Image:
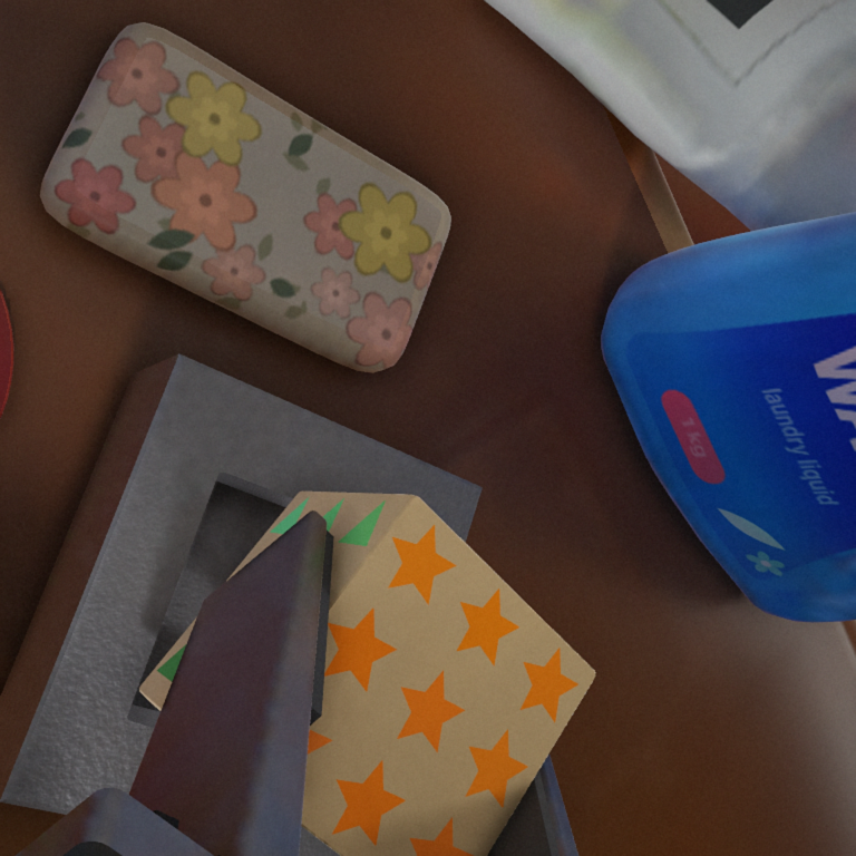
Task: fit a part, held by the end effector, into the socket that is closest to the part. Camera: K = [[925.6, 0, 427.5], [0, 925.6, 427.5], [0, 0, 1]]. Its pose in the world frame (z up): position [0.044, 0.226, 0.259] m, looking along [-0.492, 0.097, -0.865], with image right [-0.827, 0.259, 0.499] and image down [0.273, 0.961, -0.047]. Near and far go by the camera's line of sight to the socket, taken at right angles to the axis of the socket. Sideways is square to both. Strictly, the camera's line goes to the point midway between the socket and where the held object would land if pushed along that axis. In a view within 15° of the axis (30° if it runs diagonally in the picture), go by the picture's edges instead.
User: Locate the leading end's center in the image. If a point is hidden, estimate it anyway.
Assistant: (310, 658)

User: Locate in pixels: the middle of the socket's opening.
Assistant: (288, 627)

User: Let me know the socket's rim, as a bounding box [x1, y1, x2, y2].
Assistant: [125, 470, 424, 775]

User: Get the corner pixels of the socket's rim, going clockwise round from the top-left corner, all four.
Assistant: (220, 470), (424, 549), (352, 775), (125, 720)

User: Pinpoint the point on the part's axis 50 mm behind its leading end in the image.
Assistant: (416, 706)

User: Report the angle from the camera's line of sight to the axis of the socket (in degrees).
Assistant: 23°

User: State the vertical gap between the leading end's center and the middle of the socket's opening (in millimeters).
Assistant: 13.5 mm

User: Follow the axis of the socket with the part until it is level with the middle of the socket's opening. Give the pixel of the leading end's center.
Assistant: (288, 649)

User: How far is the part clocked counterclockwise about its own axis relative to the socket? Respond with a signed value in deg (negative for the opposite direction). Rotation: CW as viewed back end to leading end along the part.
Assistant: -21

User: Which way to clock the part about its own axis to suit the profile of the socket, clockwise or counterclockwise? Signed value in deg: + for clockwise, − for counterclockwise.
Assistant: -21

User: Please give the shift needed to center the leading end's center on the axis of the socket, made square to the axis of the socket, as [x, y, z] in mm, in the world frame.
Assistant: [-1.5, -5.0, 0.0]

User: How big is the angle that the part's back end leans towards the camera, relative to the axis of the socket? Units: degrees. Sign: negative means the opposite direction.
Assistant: 0

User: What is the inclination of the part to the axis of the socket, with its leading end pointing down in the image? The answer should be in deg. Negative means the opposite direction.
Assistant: 0

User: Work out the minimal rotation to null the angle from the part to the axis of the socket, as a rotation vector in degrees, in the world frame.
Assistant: [0, 0, 0]

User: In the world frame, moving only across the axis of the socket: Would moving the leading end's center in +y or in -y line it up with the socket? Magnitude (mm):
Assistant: -y, 5.0 mm
